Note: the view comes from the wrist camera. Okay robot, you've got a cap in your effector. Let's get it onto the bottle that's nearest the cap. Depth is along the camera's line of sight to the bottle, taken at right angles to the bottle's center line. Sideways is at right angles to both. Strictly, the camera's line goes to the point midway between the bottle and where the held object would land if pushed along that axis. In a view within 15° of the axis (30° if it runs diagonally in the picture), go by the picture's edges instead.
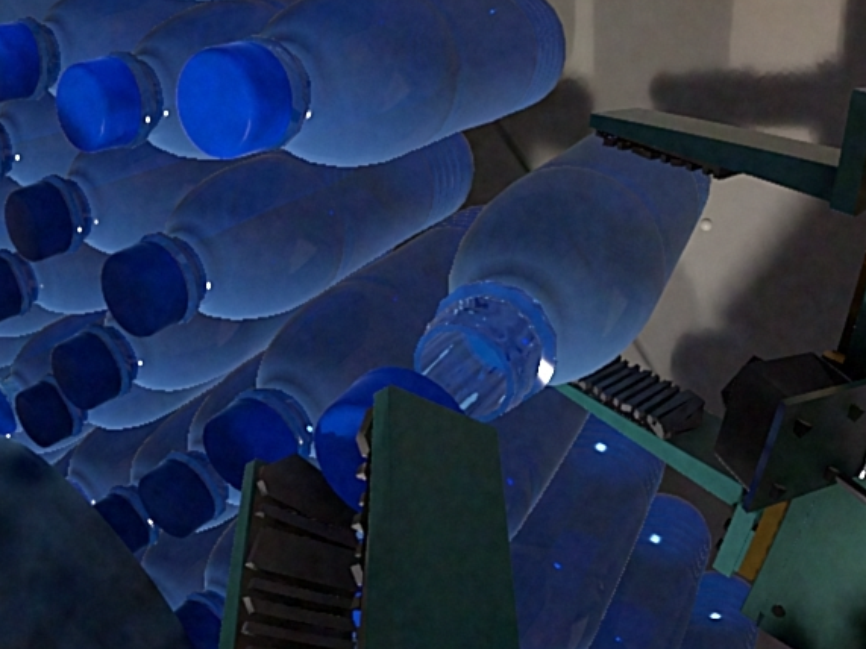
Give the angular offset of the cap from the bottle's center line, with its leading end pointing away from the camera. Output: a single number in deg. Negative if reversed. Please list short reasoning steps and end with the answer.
Leading end at (409, 431)
10 mm back along its center line: (382, 458)
If it were straight, that would be at (382, 458)
The difference has a component of 0.5 px further from the camera
At about 3.55 px/mm, that's 0.5 / 3.55 = 0.1 mm
Its tail end leans asin(0.1 / 10) = 1° that way, so its leading end points nearer to the camera
Answer: -1

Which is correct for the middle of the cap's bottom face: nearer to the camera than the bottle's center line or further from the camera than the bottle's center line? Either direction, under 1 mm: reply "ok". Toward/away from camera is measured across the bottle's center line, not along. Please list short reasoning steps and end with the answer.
Leading end at (409, 431), bottle at (462, 374)
Gap along the axis ≈ 20.2 mm
Pushed straight on, it lands at (455, 385)
Its miss has a component of 12.5 px further from the camera
Scale that way ≈ 3.56 px/mm
Offset = 12.5 / 3.56 = 3.5 mm
Answer: further

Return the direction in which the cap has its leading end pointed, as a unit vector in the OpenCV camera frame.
[0.49, -0.27, 0.83]

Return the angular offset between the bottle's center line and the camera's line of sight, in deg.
39°
